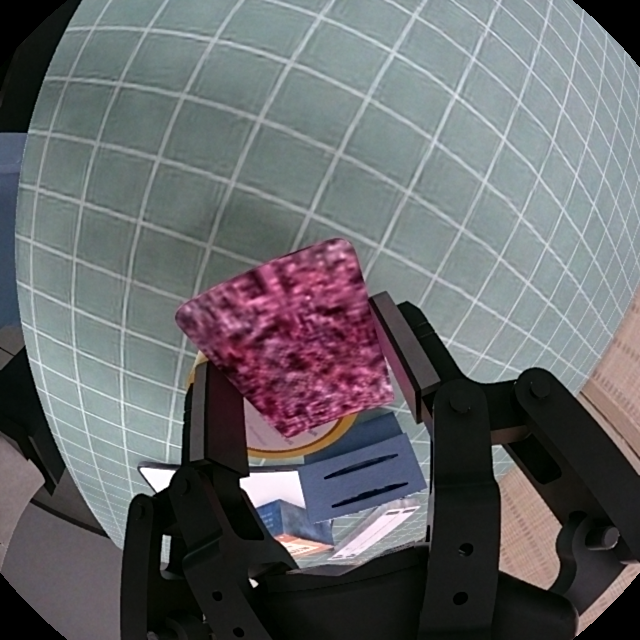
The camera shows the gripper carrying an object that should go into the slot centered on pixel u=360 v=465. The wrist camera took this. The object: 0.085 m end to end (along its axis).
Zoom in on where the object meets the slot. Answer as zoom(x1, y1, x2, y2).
zoom(240, 210, 540, 510)
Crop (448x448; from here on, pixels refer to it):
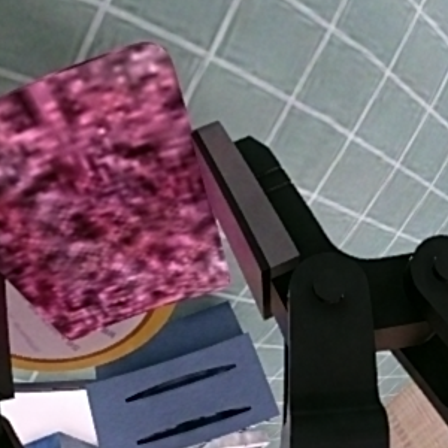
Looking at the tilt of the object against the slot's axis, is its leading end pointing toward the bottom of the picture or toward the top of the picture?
down
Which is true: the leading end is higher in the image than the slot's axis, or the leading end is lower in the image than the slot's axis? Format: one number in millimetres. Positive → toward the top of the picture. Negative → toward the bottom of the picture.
+11
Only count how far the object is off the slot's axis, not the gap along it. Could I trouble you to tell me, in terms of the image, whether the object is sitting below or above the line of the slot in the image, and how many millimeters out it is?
Above, 11 mm
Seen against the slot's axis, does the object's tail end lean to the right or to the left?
left
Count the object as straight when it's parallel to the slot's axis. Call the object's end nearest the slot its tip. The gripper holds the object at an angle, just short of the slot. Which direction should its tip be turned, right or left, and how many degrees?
Left, 4 degrees
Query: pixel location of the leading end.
(148, 312)
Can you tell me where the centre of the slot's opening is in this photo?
(179, 382)
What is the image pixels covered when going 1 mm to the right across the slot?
2.1
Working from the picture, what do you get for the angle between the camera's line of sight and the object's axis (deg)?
30°
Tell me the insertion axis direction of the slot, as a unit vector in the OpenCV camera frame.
[0.25, 0.60, 0.76]
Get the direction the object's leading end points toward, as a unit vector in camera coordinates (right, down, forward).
[0.32, 0.70, 0.64]
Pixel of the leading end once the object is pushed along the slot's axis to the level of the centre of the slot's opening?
(180, 360)
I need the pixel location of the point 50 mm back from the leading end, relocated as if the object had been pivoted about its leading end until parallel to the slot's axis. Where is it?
(104, 243)
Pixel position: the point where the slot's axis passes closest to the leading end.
(147, 345)
